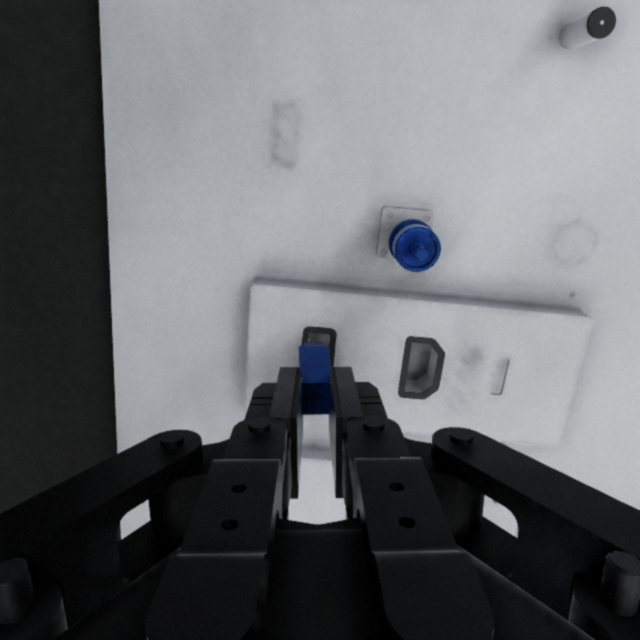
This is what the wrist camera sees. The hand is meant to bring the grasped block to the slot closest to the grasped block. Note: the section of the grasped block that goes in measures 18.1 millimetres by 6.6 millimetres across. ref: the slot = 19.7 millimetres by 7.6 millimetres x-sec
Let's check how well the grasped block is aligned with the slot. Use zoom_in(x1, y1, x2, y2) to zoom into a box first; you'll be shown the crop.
zoom_in(270, 270, 390, 390)
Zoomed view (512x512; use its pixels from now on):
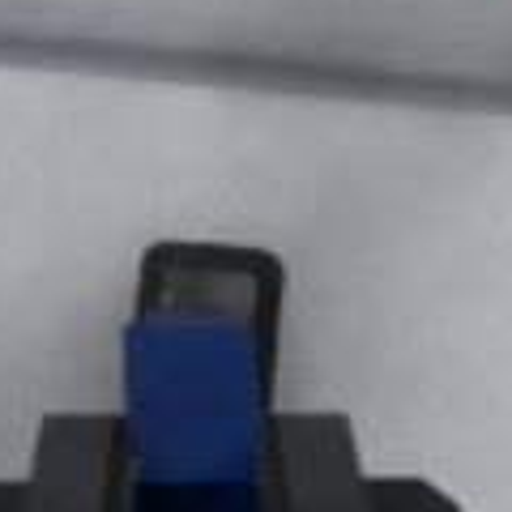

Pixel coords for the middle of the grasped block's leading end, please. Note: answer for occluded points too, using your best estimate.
(186, 413)

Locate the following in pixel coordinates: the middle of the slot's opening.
(201, 381)

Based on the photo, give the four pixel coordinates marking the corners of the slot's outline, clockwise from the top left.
(165, 265), (258, 274), (236, 493), (146, 485)

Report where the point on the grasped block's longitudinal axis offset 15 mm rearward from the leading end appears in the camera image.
(191, 483)

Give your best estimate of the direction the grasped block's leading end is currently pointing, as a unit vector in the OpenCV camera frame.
[-0.04, -0.25, 0.97]

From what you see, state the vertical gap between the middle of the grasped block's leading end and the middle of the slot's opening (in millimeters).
8.2

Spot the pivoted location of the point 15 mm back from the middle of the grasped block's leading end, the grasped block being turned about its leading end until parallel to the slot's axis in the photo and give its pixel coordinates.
(178, 495)

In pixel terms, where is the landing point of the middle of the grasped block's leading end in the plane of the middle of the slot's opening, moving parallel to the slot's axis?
(190, 374)

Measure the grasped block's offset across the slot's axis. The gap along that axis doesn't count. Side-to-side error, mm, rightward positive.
-1.0 mm

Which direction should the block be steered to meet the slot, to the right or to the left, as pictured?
It should be steered to the right.

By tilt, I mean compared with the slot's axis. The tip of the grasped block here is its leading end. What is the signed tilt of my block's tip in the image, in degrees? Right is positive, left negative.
-3°

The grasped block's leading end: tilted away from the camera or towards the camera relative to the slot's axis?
away

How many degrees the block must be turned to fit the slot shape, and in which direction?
6° clockwise

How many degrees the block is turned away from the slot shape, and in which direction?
6° counterclockwise

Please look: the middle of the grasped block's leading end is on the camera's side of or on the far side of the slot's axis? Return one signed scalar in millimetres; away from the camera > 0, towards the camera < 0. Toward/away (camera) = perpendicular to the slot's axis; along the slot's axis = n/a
-0.6

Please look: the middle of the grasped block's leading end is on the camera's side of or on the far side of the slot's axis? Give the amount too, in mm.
0.6 mm to the camera's side
